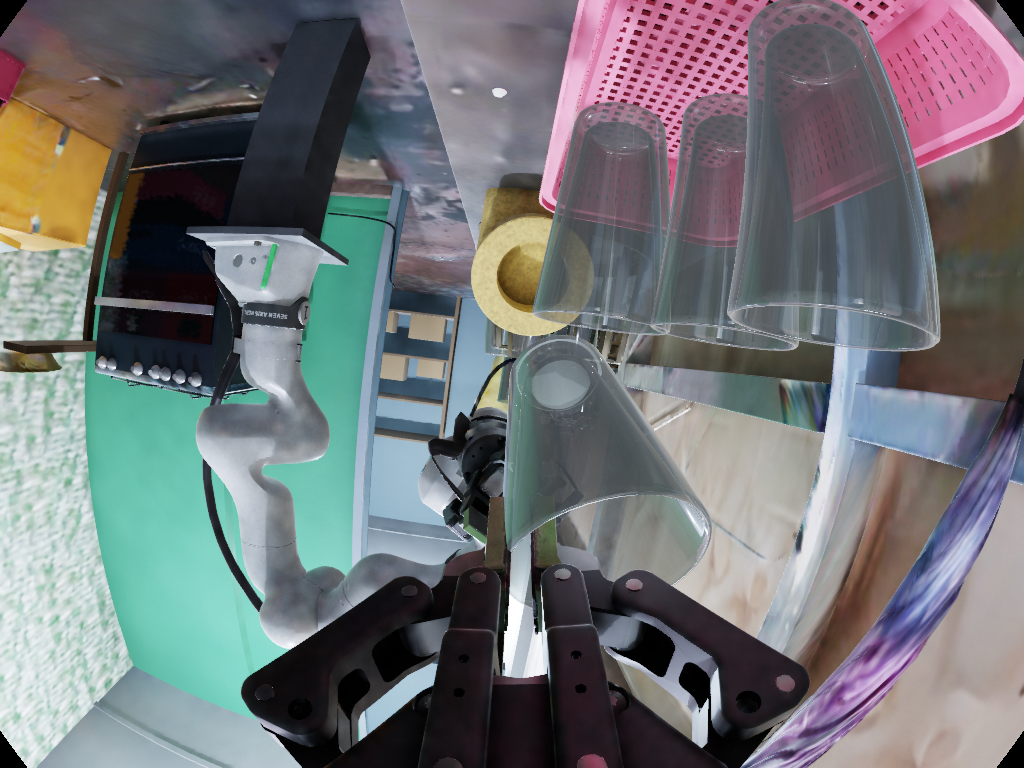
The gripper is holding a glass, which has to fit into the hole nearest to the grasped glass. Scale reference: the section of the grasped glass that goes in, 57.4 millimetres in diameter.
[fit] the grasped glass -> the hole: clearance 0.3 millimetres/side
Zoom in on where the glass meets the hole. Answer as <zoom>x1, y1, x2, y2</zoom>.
<zoom>280, 250, 770, 740</zoom>
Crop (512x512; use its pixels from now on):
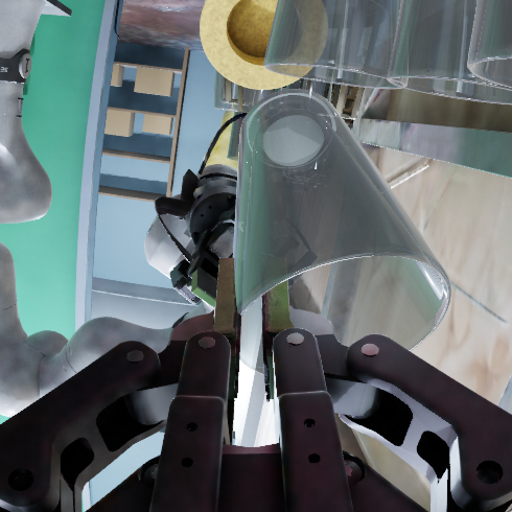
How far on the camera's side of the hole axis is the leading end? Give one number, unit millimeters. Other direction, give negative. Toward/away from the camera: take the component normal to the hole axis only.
-29.8
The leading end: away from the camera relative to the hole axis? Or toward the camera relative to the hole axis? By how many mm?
away, 29.8 mm
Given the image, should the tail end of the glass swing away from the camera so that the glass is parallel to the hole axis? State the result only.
no
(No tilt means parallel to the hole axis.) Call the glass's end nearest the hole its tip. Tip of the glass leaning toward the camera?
Yes
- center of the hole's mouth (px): (264, 29)
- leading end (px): (290, 133)
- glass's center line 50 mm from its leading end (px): (307, 193)
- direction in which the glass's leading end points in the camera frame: [-0.06, -0.53, 0.84]
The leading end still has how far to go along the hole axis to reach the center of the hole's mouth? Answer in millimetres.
Unclear when looking along the axis: about 116 to 151 mm. A side view would settle it.
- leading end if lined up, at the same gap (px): (281, 80)
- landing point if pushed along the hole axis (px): (271, 66)
